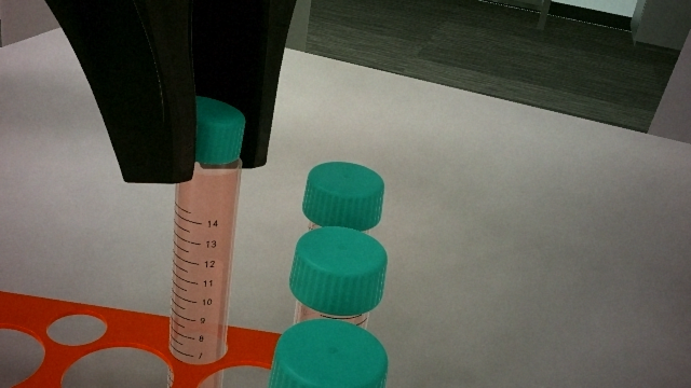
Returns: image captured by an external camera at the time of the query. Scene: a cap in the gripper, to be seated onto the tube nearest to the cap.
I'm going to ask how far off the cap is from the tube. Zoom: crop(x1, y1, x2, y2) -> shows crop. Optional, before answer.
crop(110, 50, 270, 210)
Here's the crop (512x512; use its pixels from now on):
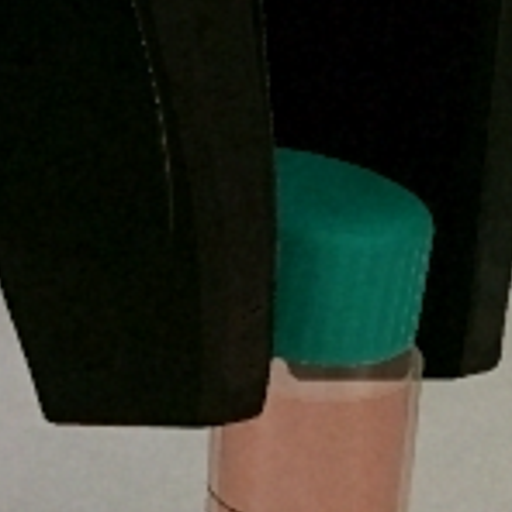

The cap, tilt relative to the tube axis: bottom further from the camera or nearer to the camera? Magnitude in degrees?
Nearer, 2°

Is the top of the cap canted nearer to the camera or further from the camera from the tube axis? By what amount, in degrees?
Further, 2°

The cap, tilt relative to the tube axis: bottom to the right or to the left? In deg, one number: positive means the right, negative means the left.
-7

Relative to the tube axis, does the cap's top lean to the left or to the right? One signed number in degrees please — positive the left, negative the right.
-7

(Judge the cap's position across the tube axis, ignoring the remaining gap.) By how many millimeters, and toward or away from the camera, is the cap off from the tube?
2.8 mm away from the camera.

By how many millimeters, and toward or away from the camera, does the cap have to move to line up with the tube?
2.8 mm toward the camera.

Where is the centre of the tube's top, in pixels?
(318, 353)

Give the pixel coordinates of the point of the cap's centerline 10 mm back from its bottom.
(309, 196)

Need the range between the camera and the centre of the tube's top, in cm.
20.4 cm

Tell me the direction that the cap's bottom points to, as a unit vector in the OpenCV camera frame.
[-0.26, 0.89, 0.38]

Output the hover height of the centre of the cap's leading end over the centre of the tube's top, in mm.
2.4 mm

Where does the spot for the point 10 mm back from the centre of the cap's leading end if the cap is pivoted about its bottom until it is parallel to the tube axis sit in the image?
(293, 196)

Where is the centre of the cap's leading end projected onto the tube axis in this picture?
(320, 327)

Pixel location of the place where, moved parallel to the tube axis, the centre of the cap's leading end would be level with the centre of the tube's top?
(284, 336)
